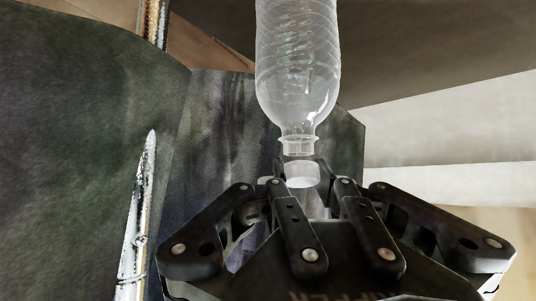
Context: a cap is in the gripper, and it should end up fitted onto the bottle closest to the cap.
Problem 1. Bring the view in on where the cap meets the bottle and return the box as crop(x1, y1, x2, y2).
crop(240, 130, 340, 230)
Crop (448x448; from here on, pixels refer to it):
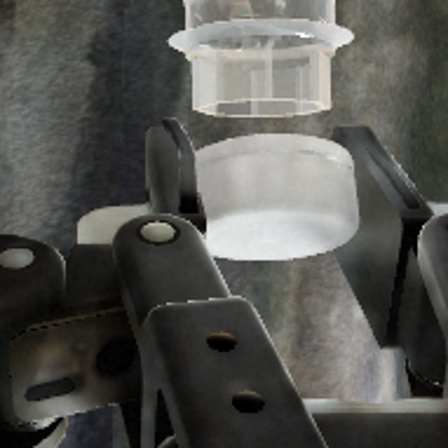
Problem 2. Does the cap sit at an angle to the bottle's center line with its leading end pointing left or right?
left
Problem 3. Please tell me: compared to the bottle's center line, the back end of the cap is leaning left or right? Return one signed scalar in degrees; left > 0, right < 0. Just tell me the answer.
-3
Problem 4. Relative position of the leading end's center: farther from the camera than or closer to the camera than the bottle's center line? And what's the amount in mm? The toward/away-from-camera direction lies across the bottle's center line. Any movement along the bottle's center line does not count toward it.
Hard to tell from this view: somewhere between 2.0 mm closer and 10.0 mm farther. I'd look again from closer, or from another side.
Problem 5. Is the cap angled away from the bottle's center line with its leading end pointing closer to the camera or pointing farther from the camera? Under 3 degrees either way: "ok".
farther
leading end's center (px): (265, 167)
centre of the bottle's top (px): (262, 108)
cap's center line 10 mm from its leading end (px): (270, 224)
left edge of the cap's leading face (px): (180, 172)
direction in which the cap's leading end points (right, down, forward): [-0.01, -0.89, 0.45]
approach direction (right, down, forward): [0.00, -0.99, 0.16]
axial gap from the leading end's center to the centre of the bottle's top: 10.1 mm
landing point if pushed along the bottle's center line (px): (264, 108)
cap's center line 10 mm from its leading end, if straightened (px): (266, 228)
